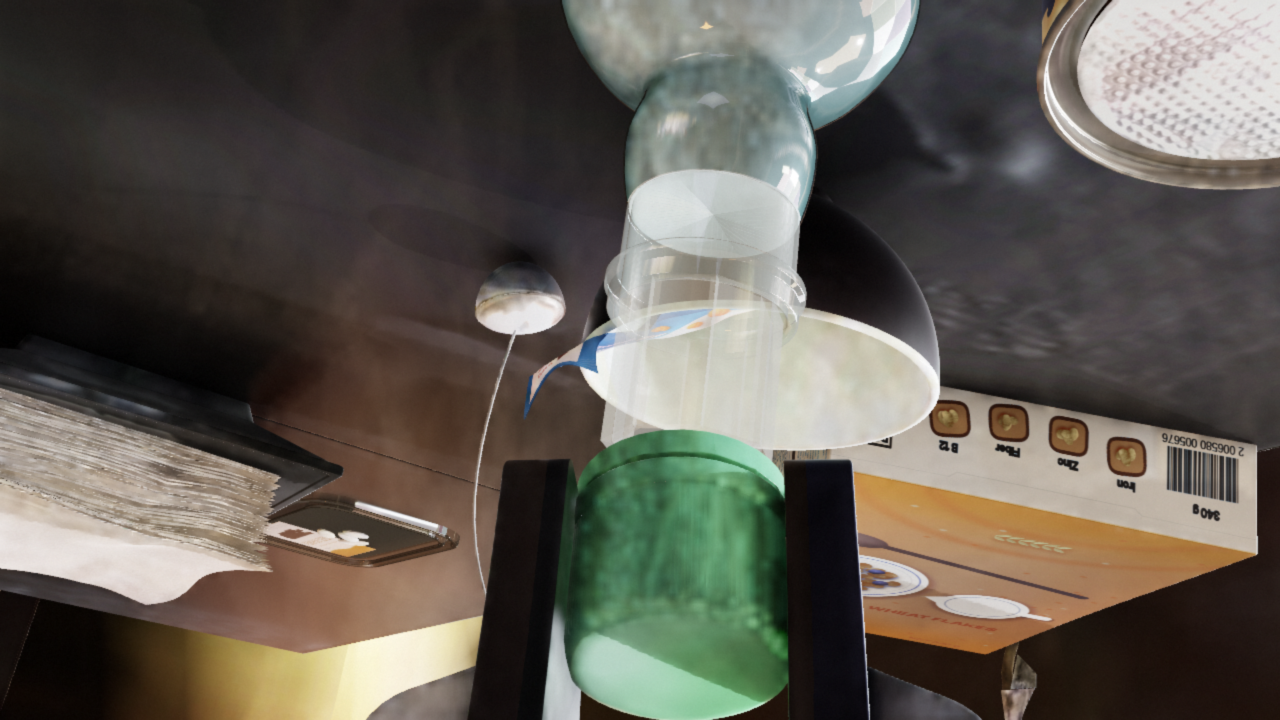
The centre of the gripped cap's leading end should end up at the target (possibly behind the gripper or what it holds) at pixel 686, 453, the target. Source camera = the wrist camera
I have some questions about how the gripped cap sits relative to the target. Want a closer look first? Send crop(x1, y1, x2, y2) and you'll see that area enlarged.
crop(460, 340, 820, 700)
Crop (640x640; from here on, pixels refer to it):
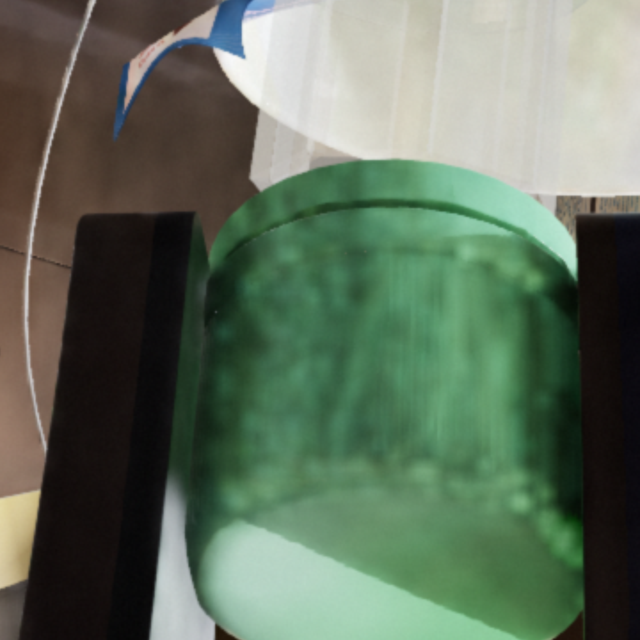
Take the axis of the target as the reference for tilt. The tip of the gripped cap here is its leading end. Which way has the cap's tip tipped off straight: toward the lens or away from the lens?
Away from the lens, by 20°.
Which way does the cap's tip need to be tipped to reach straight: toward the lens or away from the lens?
Toward the lens, by 20°.
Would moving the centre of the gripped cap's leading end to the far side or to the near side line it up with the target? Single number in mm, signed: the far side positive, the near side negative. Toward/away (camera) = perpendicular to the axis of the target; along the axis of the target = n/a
-0.5
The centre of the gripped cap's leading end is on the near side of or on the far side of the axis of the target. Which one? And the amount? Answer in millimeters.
far side, 0.5 mm
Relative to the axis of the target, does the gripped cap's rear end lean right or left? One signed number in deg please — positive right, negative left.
4
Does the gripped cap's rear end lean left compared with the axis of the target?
no
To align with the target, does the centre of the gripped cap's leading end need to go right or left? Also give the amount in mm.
left, 0.1 mm
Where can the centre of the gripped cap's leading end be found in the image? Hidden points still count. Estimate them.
(394, 277)
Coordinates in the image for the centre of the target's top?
(402, 202)
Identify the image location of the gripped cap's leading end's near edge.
(403, 156)
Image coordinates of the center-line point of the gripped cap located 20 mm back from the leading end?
(388, 547)
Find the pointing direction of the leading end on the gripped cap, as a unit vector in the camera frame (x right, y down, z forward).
[0.04, -0.72, 0.69]
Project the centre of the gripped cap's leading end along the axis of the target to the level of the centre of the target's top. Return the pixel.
(403, 204)
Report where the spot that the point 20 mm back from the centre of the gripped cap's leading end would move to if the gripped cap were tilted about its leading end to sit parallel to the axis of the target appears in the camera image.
(359, 584)
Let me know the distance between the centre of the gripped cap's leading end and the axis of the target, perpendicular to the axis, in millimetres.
0.5 mm
